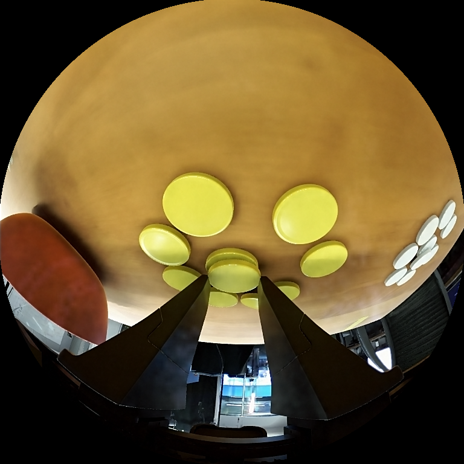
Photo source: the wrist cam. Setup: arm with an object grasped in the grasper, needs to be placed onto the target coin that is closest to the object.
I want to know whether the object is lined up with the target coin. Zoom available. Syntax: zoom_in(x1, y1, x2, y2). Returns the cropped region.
zoom_in(190, 210, 290, 310)
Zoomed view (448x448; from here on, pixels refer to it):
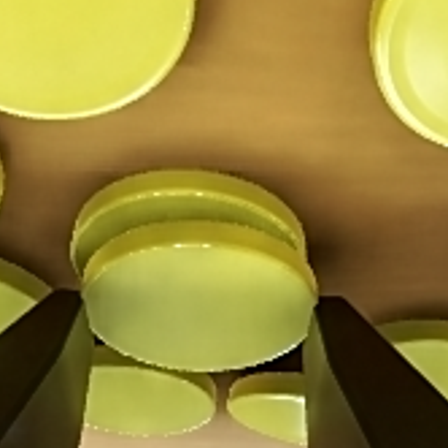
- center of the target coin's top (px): x=186, y=270
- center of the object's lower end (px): x=199, y=291
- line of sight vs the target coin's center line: 55°
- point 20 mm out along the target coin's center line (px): x=174, y=425
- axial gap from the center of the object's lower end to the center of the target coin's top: 1.1 mm
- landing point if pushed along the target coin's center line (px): x=199, y=284

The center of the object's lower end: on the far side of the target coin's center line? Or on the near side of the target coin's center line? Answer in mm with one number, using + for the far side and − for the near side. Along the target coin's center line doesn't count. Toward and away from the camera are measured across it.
2.8

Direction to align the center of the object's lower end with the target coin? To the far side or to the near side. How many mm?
near side, 2.8 mm

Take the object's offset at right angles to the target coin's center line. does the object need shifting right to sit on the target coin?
no

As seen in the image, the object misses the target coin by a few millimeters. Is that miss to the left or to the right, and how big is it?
To the right, 1.7 mm
